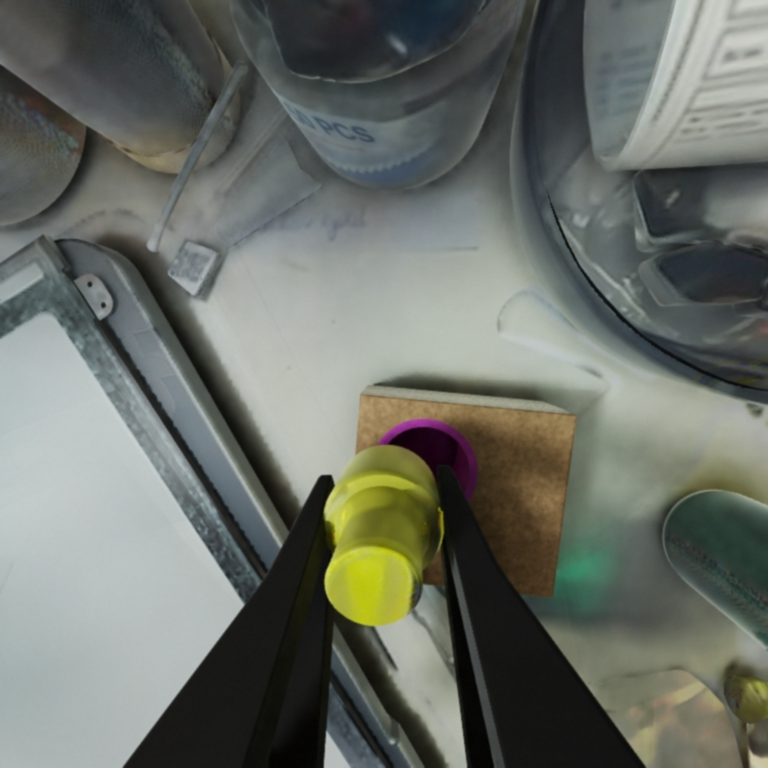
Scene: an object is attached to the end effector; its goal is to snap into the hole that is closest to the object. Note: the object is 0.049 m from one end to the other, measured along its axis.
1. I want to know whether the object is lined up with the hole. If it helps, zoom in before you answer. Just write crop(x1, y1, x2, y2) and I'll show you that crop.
crop(210, 360, 470, 620)
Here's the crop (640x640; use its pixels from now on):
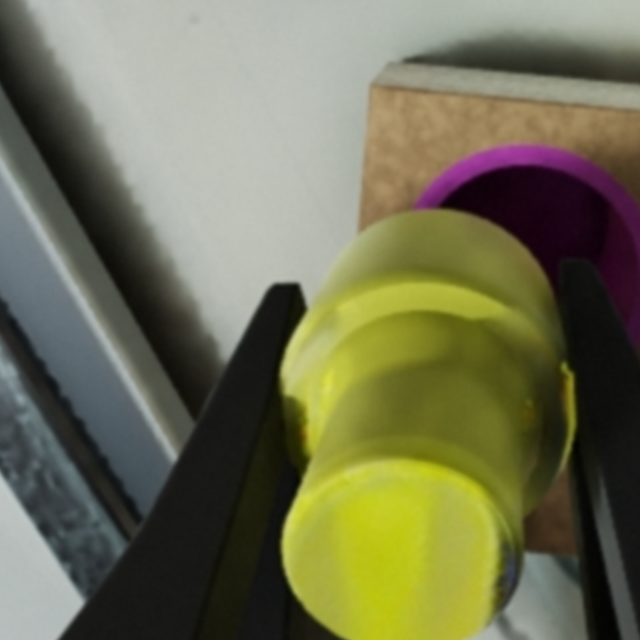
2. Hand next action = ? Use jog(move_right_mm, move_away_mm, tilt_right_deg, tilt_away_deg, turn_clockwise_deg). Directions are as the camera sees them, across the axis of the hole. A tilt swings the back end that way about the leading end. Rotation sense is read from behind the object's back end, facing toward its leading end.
jog(11.3, -1.0, 1, 1, 0)
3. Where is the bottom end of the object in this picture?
(437, 328)
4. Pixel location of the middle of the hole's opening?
(526, 276)
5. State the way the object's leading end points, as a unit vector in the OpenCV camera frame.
[0.06, -0.08, 0.99]
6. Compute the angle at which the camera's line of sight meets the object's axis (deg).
19
